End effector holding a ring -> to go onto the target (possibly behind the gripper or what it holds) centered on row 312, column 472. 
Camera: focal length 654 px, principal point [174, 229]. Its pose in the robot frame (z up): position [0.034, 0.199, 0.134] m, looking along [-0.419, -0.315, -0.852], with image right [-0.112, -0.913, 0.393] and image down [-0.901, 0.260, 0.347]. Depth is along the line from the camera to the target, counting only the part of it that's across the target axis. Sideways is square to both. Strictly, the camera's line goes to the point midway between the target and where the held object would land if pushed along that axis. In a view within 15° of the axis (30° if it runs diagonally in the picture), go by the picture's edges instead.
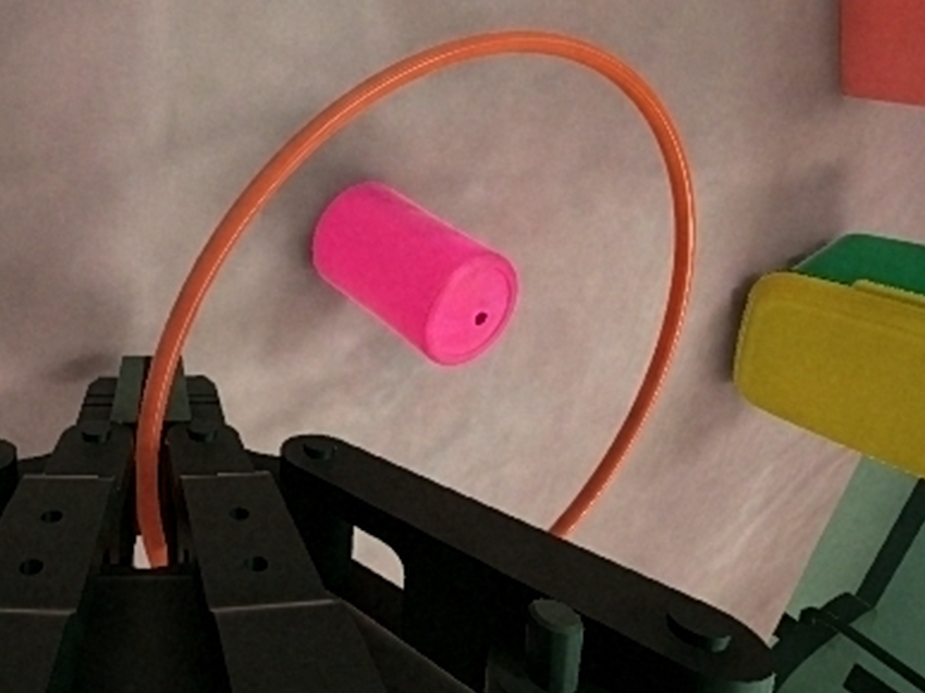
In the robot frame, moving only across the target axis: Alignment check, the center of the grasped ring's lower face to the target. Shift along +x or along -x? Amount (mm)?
+x, 11.0 mm
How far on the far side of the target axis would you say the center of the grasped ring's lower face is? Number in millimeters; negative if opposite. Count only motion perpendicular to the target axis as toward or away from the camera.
-0.3
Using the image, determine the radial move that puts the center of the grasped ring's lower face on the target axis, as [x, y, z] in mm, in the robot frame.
[11.0, -10.8, 0.0]
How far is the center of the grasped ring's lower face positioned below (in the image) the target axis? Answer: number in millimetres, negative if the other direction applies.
15.4
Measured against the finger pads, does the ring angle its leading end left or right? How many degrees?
Can't tell exactly from this view: probably between 42 degrees left and 11 degrees left. A closer look or another angle would help.
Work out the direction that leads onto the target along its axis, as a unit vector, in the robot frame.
[0.00, 0.00, -1.00]
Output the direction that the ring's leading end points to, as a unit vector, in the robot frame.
[-0.06, 0.01, -1.00]
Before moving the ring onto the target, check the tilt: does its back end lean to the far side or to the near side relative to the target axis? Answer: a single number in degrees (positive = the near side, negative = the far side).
2
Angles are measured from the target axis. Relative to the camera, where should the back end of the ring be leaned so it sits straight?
Away from the camera
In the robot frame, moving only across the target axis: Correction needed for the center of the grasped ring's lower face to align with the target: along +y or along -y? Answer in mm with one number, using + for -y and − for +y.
10.8
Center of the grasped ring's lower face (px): [451, 384]
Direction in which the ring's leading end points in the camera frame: [-0.39, -0.29, 0.87]
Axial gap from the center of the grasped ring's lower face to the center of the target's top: 6.1 mm
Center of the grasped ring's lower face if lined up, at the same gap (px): [495, 325]
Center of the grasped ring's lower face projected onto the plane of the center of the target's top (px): [431, 369]
